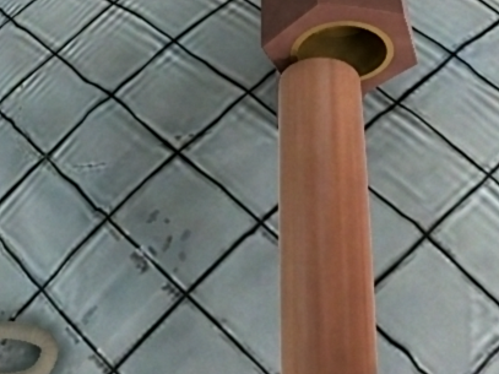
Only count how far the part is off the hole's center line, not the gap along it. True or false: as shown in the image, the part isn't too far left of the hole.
False
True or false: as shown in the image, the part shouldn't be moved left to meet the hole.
True
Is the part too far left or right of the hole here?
left
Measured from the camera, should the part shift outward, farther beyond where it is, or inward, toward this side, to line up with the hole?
Inward
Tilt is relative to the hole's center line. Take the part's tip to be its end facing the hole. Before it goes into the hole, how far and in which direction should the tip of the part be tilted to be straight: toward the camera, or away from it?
2° toward the camera
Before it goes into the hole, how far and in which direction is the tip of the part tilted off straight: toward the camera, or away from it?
2° away from the camera
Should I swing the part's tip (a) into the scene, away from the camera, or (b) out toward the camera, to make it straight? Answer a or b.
b
